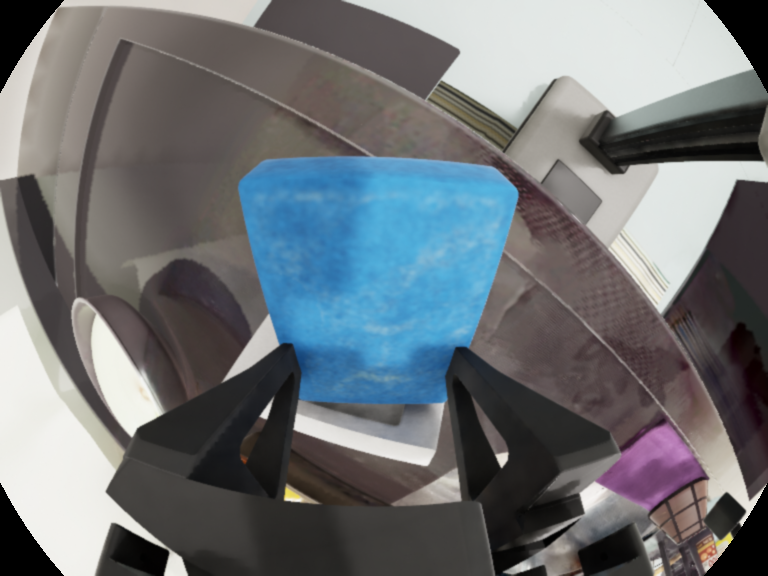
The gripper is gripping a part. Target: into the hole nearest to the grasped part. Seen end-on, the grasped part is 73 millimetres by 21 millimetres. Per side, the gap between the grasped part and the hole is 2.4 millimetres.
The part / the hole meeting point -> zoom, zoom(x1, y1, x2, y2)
zoom(140, 80, 560, 500)
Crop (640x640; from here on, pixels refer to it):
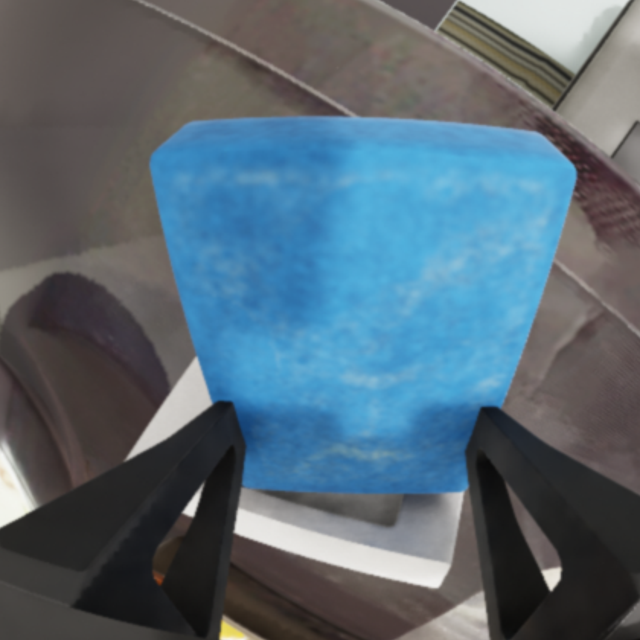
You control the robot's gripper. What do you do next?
Roll the part 15.1° clockwise, as seen from its tail end. Shift the part 2.04 cm left and 0.69 cm farther from the camera. Then guide it straight in.
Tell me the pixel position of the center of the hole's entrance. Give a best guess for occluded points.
(294, 468)
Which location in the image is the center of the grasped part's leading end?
(354, 468)
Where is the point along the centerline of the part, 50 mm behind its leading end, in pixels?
(357, 364)
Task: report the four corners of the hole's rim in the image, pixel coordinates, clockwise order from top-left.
(215, 414), (411, 464), (394, 529), (184, 466)
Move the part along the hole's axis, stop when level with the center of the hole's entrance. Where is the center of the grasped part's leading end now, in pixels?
(355, 479)
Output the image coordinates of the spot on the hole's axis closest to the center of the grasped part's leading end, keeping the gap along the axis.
(292, 457)
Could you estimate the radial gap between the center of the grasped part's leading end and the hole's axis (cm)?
2.15 cm
